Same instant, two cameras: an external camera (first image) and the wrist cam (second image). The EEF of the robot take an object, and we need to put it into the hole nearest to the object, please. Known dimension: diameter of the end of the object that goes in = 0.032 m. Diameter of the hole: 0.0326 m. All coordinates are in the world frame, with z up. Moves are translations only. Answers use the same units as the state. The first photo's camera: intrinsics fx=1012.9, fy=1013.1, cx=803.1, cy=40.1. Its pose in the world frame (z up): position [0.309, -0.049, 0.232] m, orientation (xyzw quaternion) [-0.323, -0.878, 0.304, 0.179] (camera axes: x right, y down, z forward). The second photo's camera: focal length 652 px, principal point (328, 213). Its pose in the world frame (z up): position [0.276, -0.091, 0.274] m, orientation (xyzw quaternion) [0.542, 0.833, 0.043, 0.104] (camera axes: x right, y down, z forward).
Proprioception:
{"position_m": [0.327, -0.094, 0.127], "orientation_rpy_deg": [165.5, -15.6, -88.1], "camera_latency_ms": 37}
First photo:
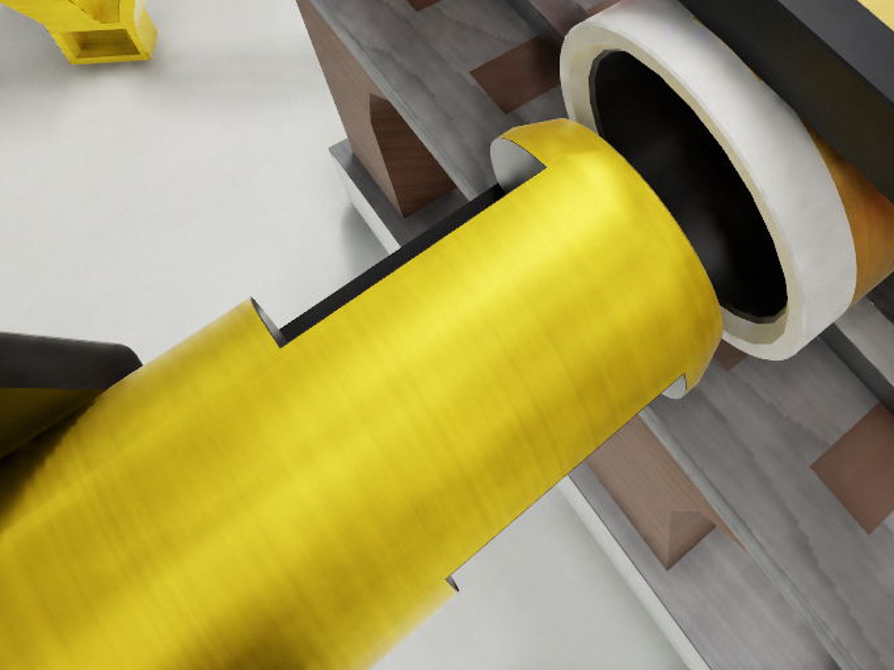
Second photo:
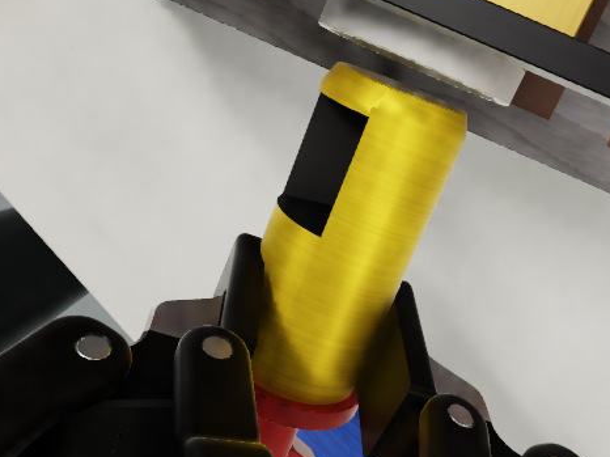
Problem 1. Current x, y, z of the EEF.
[0.327, -0.094, 0.127]
